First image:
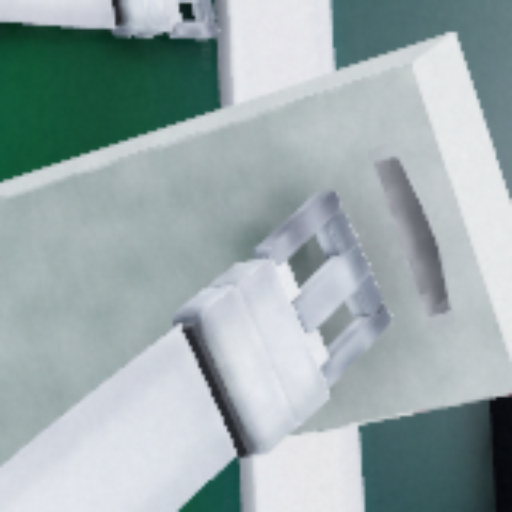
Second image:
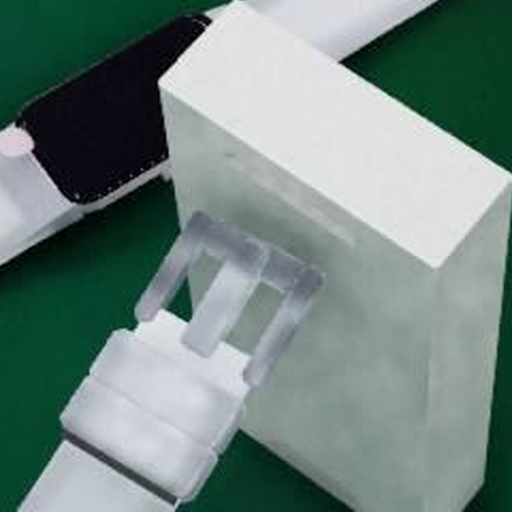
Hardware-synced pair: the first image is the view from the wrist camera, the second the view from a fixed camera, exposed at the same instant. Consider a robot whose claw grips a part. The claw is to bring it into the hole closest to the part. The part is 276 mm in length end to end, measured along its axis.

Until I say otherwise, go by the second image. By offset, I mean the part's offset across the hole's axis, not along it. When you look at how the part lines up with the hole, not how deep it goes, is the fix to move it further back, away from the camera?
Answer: No
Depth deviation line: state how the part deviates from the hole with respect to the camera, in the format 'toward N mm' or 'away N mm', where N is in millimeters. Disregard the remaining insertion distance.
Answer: away 5.8 mm
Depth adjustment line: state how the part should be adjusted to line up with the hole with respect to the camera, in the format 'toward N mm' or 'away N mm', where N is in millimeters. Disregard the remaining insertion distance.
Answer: toward 5.8 mm
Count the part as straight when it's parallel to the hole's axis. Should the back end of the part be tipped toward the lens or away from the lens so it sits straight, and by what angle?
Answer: Toward the lens, 10°
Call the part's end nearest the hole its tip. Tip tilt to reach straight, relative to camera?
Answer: 10° away from the camera.
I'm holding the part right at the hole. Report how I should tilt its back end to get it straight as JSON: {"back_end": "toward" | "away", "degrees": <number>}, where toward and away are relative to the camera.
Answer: {"back_end": "toward", "degrees": 10}
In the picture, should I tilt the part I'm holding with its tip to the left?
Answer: No
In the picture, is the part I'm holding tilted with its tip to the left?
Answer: Yes
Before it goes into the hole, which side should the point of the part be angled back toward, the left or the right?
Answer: It should be angled back toward the right.
